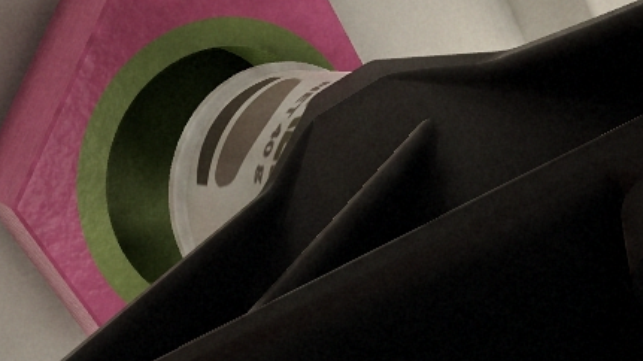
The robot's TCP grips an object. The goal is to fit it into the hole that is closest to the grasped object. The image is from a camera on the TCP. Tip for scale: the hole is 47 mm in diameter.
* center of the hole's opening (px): (232, 179)
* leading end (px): (284, 190)
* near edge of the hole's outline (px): (111, 144)
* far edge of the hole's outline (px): (338, 210)
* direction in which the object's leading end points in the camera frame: [-0.50, -0.06, 0.87]
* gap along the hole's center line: 4 mm
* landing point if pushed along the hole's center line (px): (273, 187)
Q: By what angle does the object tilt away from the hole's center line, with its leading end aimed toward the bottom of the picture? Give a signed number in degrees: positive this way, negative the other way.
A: 5
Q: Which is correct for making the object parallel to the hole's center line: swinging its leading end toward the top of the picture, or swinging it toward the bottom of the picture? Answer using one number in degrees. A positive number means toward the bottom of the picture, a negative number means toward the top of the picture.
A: -5
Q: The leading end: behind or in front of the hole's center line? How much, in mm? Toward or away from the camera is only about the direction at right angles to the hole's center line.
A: 9 mm behind
